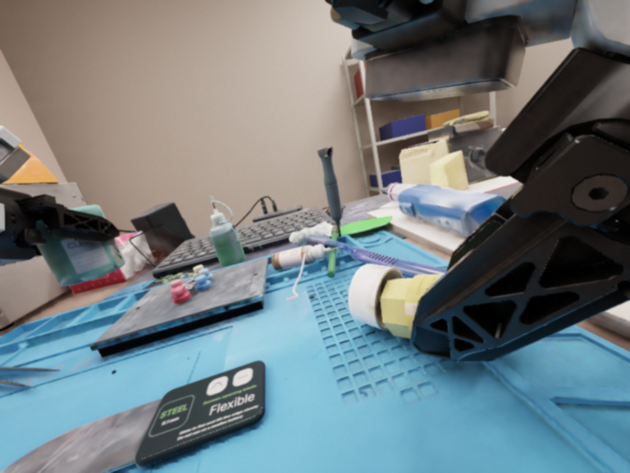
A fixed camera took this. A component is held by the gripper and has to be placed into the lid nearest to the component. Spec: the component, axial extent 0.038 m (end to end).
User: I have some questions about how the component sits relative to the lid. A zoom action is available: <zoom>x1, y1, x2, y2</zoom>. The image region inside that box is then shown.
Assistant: <zoom>340, 240, 450, 350</zoom>
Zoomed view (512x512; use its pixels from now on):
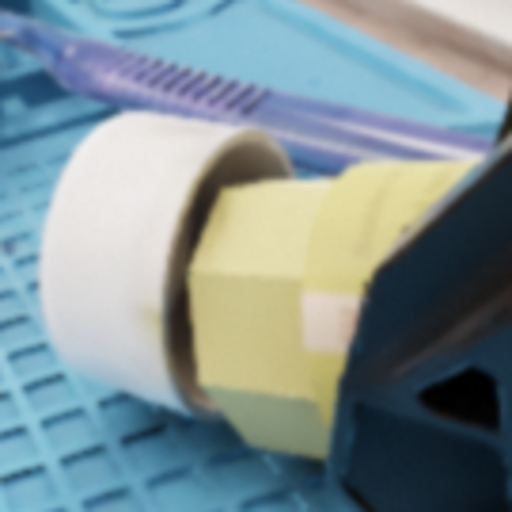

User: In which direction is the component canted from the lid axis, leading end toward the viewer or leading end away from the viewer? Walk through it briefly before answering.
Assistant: If it were straight, the component would be seen about 65° from end-on
It's seen about 59° from end-on
Its back end leans 65 - 59 = 6° toward the viewer, so its leading end points away from the viewer
Final answer: Away

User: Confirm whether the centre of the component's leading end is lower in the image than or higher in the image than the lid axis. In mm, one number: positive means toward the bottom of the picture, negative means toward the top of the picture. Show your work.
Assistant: Leading end at (262, 306), lid at (238, 273)
Gap along the axis ≈ 3.5 mm
Pushed straight in, it lands at (235, 299)
Its miss has a component of 25.7 px toward the bottom of the picture
Scale that way ≈ 8.55 px/mm
Offset = 25.7 / 8.55 = 3.0 mm
Final answer: +3.0

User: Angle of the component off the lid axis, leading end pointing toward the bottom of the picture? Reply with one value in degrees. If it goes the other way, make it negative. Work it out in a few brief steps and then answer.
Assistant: Leading end at (262, 306)
10 mm back along its center line: (343, 313)
If it were straight, that would be at (347, 330)
The difference has a component of 15.4 px toward the top of the picture
At about 9.24 px/mm, that's 15.4 / 9.24 = 1.7 mm
Its back end leans asin(1.7 / 10) = 10° that way, so its leading end points toward the bottom of the picture
Final answer: +10
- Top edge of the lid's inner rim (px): (264, 142)
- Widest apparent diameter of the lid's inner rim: 272 px
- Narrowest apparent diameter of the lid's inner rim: 123 px
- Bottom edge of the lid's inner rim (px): (211, 410)
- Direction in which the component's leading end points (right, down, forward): [-0.65, 0.14, 0.75]
